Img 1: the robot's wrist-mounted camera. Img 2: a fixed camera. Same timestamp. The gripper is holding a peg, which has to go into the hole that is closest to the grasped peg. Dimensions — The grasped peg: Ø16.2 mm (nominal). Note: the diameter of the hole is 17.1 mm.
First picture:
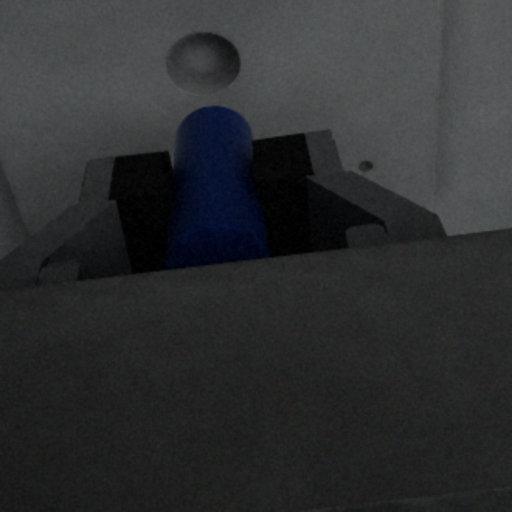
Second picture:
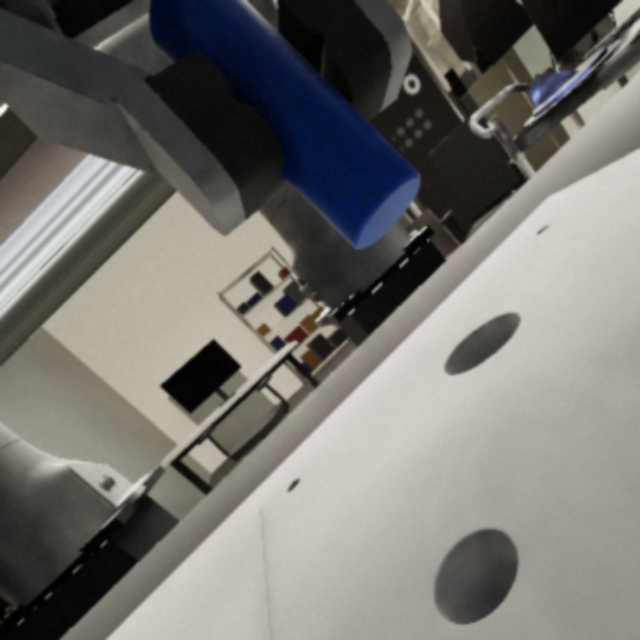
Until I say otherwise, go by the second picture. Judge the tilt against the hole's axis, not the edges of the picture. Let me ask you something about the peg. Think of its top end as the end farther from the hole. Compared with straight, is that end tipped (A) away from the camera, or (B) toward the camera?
A
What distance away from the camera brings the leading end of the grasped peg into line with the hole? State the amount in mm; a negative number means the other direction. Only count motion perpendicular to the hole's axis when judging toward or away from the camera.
-0.3
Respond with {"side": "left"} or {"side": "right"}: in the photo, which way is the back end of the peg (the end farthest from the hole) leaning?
{"side": "left"}
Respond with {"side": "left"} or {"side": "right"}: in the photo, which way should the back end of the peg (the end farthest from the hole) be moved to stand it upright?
{"side": "right"}
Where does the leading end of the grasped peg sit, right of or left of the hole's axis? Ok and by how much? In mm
right, 1.7 mm
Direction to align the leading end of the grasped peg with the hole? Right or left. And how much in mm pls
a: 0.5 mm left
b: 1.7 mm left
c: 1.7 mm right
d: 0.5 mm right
b
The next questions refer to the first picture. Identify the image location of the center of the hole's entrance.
(203, 65)
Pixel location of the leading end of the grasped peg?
(214, 141)
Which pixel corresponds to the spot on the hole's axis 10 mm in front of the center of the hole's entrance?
(204, 89)
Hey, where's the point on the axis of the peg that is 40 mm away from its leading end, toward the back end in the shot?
(217, 241)
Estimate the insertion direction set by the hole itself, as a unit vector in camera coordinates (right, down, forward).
[-0.05, -0.62, 0.78]
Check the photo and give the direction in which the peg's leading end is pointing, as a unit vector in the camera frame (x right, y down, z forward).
[-0.03, -0.40, 0.91]
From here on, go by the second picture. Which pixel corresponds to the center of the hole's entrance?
(480, 342)
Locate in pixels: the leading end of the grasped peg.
(388, 215)
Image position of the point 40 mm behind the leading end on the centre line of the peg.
(226, 51)
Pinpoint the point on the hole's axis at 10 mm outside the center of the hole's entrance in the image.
(447, 303)
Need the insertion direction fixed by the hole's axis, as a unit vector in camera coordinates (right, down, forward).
[0.65, 0.72, 0.25]
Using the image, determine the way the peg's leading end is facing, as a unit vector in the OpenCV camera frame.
[0.70, 0.71, 0.00]
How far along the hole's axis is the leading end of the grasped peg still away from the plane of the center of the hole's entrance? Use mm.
28.5 mm
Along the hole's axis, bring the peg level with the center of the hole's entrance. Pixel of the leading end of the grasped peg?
(487, 336)
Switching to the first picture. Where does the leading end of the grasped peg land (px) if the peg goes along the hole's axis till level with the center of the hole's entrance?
(210, 65)
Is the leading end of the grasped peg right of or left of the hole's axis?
right
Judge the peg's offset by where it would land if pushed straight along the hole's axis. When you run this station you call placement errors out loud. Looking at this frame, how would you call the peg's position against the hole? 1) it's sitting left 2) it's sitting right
2
